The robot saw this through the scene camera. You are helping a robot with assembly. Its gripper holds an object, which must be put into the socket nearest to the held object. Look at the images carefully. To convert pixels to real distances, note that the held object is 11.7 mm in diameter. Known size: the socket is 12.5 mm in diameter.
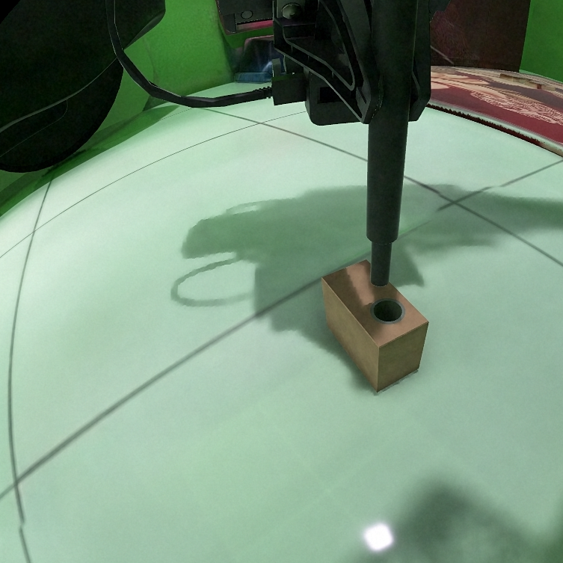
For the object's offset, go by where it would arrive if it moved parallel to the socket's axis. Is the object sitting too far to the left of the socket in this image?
Yes
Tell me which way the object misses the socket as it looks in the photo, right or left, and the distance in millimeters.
Left, 4.1 millimeters
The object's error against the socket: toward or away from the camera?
Away
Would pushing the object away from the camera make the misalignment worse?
Yes
